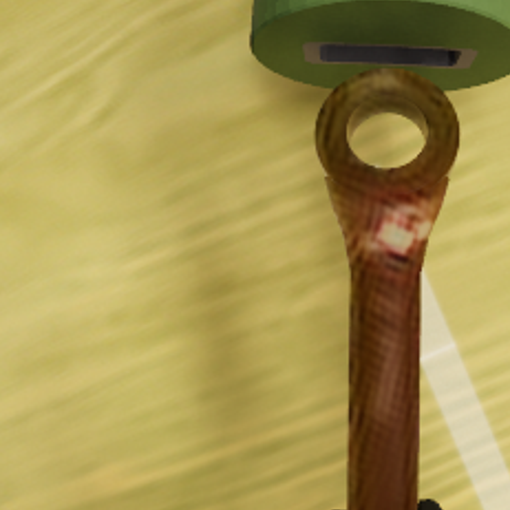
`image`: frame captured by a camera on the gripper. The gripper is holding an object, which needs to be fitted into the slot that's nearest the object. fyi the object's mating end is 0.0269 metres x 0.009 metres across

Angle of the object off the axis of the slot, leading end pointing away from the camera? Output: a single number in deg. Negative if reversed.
8

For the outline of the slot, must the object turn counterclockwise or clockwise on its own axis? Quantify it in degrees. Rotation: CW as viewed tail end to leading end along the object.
4 degrees clockwise

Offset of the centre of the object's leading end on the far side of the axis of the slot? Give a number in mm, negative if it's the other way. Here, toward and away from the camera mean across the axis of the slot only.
-3.8

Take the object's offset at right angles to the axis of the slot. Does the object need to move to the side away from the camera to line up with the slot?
Yes

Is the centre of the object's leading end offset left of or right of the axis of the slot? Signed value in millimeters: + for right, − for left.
-0.1
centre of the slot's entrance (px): [389, 55]
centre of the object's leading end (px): [388, 75]
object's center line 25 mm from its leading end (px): [386, 197]
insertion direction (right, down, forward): [0.02, -1.00, -0.05]
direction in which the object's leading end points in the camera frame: [0.01, -1.00, 0.10]
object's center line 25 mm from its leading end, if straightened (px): [385, 201]
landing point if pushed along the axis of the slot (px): [388, 48]
